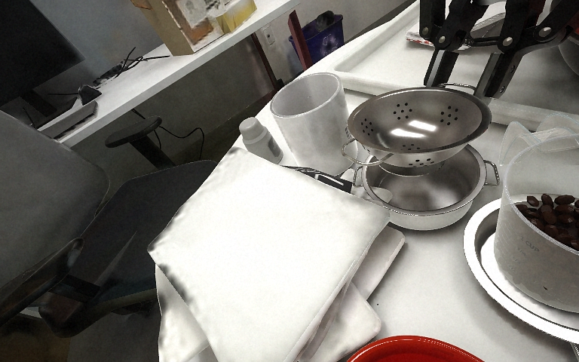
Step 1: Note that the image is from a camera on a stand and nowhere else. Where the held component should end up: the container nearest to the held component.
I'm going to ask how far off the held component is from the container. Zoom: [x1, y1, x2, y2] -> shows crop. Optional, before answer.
[310, 100, 540, 330]
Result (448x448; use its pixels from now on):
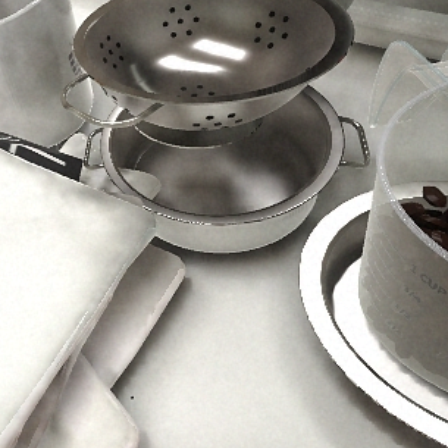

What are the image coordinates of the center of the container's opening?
[209, 133]

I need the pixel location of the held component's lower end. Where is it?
[193, 108]

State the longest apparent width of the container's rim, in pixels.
220

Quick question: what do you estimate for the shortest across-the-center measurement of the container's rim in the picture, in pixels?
146

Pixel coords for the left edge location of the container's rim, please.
[110, 138]

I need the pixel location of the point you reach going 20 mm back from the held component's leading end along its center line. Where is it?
[195, 71]

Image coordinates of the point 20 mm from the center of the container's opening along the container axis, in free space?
[209, 103]

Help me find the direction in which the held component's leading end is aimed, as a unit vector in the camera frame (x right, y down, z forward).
[0.26, 0.73, 0.63]

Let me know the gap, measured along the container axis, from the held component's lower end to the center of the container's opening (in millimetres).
15

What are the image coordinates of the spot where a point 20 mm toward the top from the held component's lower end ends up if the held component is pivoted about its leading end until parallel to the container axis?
[191, 75]

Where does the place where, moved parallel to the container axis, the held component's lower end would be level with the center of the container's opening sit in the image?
[194, 129]

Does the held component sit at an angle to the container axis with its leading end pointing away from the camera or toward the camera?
Toward

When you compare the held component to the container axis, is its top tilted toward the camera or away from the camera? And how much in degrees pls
8 degrees away

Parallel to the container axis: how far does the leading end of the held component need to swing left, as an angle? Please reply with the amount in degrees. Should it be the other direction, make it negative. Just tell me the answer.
-4

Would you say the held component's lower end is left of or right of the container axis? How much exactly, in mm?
6 mm left

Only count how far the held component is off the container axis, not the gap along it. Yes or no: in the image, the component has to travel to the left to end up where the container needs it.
No

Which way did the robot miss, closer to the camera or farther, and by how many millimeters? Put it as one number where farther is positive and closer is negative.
+3 mm

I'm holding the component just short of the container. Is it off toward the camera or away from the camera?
It's off away from the camera.
